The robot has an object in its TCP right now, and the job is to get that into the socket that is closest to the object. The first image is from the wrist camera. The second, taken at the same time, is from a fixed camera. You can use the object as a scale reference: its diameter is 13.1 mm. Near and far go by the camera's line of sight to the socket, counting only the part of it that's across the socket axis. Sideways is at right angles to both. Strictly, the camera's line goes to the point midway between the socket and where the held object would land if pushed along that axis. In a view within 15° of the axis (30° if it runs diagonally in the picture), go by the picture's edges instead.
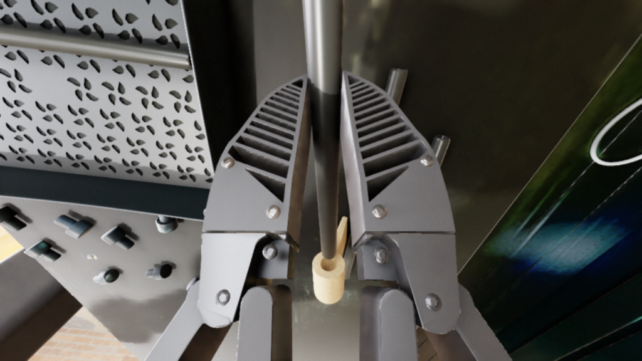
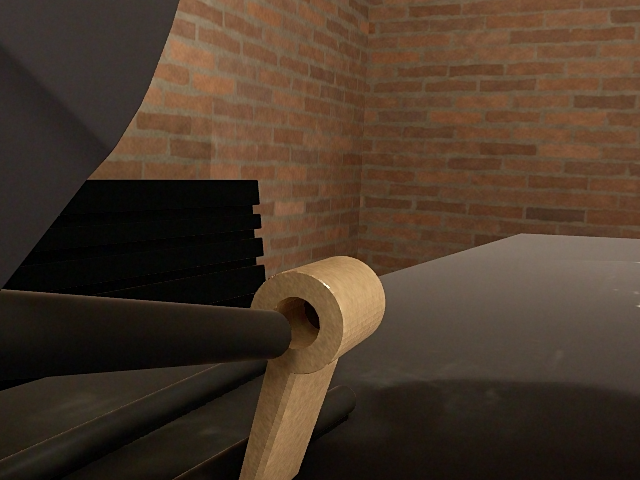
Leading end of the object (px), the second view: (272, 334)
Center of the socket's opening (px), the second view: (295, 323)
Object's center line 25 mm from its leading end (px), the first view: (328, 238)
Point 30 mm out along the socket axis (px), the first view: (328, 241)
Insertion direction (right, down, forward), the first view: [0.02, 0.85, 0.52]
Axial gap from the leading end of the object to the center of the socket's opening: 1.46 cm
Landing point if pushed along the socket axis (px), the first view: (328, 263)
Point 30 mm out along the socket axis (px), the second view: (247, 346)

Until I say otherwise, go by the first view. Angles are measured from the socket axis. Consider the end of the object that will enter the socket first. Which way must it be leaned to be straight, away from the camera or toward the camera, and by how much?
Toward the camera, 12°
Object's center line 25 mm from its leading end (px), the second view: (229, 334)
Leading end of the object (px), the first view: (328, 253)
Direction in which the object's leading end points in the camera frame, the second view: [0.36, 0.13, 0.93]

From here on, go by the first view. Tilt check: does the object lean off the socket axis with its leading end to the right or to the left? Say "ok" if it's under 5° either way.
ok

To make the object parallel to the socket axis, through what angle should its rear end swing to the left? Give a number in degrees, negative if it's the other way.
-1
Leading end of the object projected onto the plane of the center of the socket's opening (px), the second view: (294, 323)
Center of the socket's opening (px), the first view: (328, 263)
